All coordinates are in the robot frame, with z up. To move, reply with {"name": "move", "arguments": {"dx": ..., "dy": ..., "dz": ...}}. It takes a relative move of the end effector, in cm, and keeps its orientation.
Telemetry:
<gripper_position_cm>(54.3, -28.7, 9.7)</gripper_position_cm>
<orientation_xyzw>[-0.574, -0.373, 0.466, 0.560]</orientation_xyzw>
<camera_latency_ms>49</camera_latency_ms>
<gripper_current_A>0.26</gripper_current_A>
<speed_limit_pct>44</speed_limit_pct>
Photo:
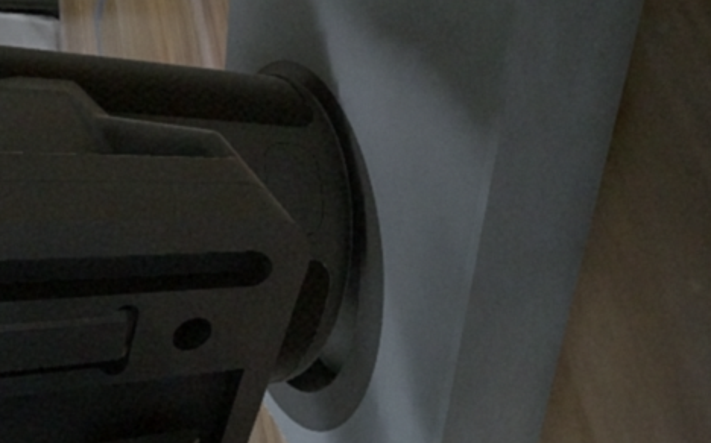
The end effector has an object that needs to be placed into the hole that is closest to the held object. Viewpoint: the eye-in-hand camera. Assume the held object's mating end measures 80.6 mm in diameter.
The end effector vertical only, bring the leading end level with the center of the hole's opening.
{"name": "move", "arguments": {"dx": 0.0, "dy": 0.0, "dz": -0.5}}
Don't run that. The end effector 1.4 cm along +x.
{"name": "move", "arguments": {"dx": 1.4, "dy": 0.0, "dz": 0.0}}
